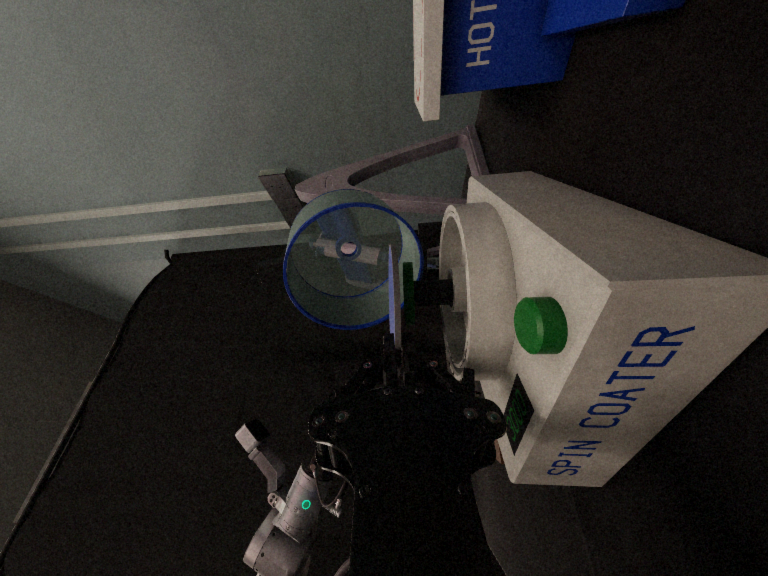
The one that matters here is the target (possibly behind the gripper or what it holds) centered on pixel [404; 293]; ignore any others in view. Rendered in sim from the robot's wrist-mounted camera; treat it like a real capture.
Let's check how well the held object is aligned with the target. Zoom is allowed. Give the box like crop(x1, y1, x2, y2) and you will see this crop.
crop(280, 240, 490, 450)
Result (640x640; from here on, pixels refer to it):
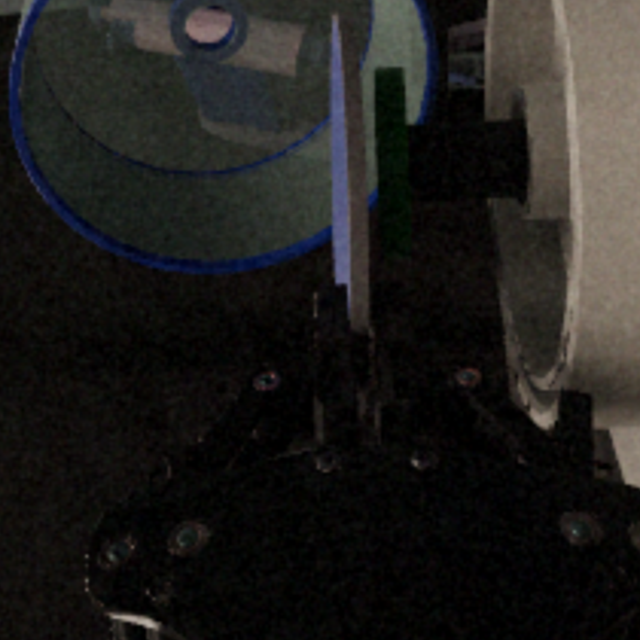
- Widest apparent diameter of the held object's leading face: 406 px
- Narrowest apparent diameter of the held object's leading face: 24 px
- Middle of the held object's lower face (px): (352, 210)

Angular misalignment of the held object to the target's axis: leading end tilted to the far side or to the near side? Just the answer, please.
Far side

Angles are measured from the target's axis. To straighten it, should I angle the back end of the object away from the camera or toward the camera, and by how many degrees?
Away from the camera, 7 degrees
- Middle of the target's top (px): (378, 164)
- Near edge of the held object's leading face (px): (368, 218)
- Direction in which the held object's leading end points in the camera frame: [1.00, -0.03, 0.01]
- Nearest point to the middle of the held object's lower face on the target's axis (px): (351, 165)
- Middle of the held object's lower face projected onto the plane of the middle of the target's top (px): (380, 209)

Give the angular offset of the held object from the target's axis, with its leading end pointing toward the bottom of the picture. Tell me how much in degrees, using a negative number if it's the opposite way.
1
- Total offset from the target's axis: 12.8 mm
